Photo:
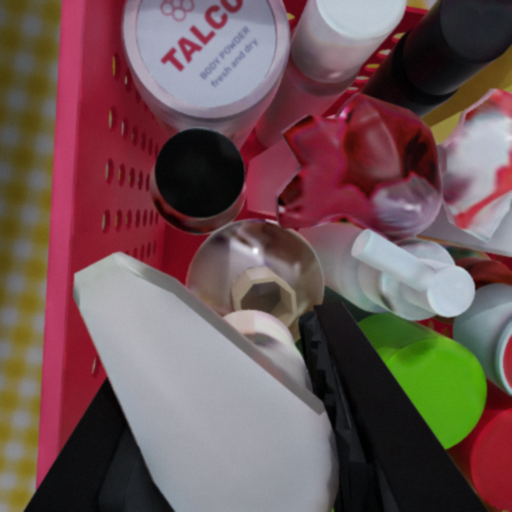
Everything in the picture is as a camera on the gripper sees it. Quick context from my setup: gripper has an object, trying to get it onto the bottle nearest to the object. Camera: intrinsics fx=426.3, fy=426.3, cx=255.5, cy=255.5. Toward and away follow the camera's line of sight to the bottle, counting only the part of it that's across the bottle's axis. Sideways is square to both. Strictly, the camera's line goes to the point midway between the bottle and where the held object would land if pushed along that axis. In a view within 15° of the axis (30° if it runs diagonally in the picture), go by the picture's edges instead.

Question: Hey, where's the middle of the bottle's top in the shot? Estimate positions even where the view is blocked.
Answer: [266, 307]
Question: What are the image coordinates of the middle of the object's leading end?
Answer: [248, 356]
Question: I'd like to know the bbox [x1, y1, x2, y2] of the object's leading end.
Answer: [200, 309, 296, 401]
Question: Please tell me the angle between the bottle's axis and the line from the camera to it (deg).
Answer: 16
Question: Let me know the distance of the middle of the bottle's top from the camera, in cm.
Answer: 13.3 cm
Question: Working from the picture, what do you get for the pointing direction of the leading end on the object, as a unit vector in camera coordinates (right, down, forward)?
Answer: [-0.03, -0.13, 0.99]
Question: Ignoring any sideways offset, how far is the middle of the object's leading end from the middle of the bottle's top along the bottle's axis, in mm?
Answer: 27.2 mm
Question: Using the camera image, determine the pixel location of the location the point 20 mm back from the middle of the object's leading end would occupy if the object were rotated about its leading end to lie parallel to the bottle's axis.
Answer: [258, 391]
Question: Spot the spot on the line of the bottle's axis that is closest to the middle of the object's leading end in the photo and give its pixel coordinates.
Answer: [282, 333]
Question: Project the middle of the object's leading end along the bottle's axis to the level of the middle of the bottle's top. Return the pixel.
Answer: [239, 325]
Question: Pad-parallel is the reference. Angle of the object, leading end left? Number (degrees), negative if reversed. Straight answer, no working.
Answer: 1
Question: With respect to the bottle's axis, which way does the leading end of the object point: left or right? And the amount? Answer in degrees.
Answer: 5° right
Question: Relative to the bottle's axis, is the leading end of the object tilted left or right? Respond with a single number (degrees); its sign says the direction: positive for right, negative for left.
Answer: 5
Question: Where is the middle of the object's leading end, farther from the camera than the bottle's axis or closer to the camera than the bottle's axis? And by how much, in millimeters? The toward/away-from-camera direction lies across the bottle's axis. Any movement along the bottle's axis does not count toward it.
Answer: 1.9 mm farther
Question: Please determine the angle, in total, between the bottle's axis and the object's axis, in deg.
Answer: 5
